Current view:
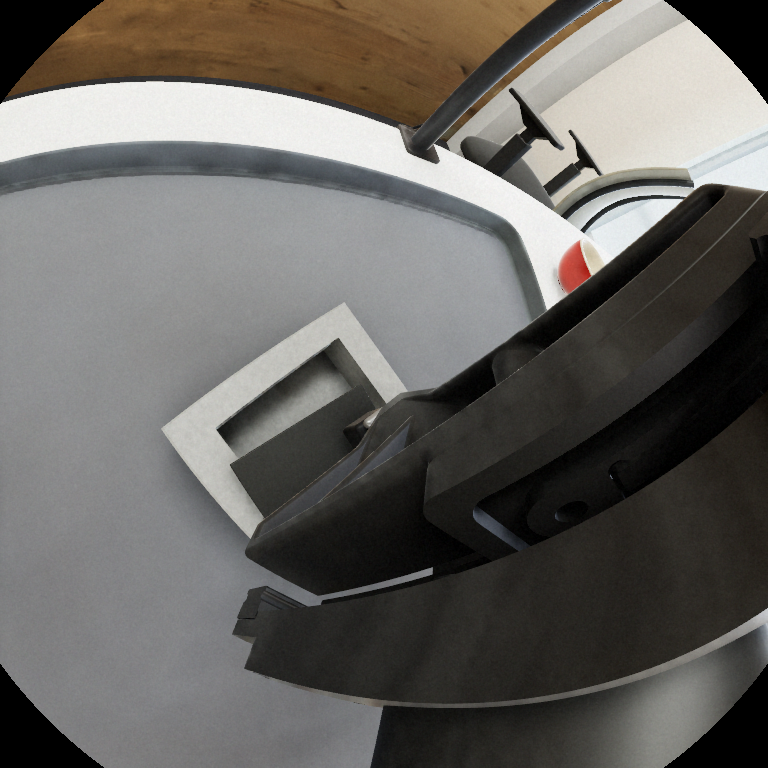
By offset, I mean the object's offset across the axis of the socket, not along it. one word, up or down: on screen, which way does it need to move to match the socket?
up
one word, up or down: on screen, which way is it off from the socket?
down
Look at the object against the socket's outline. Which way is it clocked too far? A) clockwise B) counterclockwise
A
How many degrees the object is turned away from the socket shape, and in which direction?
8° clockwise
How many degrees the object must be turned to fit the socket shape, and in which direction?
8° counterclockwise
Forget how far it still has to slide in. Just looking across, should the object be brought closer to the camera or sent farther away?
closer
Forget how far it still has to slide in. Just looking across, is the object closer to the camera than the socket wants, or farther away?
farther away
